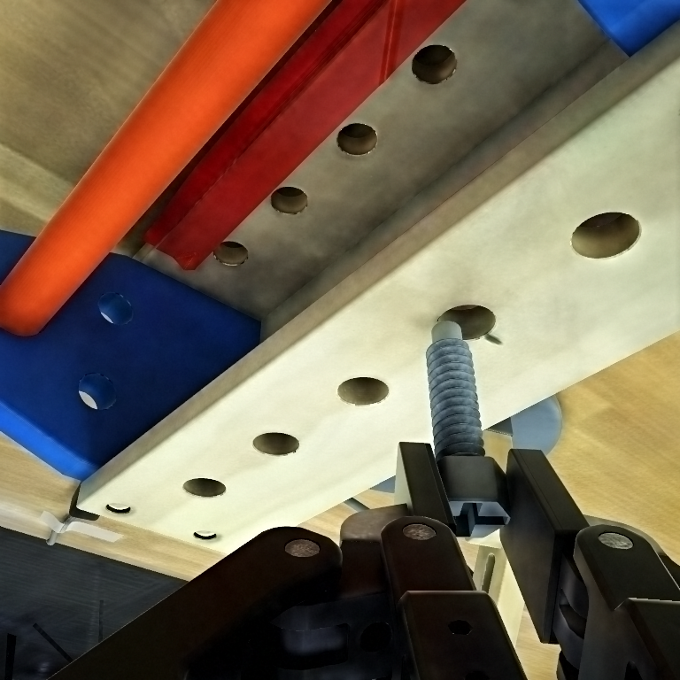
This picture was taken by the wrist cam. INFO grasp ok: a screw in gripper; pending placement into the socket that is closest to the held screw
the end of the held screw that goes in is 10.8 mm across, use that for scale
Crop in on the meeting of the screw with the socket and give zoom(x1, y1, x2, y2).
zoom(280, 230, 540, 490)
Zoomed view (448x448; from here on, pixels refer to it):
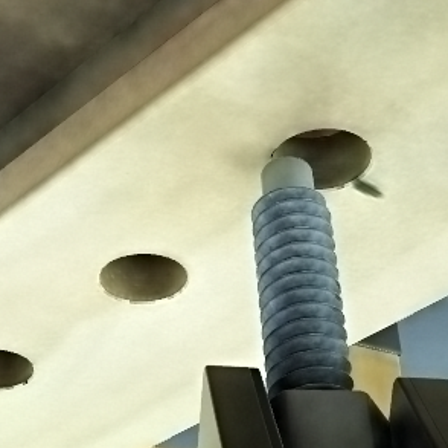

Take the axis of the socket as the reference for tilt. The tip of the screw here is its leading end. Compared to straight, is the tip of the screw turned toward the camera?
No

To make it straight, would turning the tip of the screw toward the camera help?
Yes

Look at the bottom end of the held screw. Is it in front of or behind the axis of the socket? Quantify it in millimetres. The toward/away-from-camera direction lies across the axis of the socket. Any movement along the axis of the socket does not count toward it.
in front, 1.8 mm

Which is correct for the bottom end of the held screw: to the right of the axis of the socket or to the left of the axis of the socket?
left

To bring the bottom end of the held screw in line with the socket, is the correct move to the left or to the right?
right

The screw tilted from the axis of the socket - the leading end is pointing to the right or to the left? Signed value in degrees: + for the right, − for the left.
-1

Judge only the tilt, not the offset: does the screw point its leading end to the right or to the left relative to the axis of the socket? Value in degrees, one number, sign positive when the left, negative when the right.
1
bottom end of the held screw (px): (285, 171)
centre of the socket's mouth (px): (321, 161)
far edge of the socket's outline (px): (323, 191)
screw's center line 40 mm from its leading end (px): (313, 417)
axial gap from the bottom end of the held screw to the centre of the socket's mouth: 2.5 mm
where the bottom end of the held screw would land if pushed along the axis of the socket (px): (284, 157)
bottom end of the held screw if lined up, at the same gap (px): (322, 175)
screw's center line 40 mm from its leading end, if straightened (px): (310, 423)
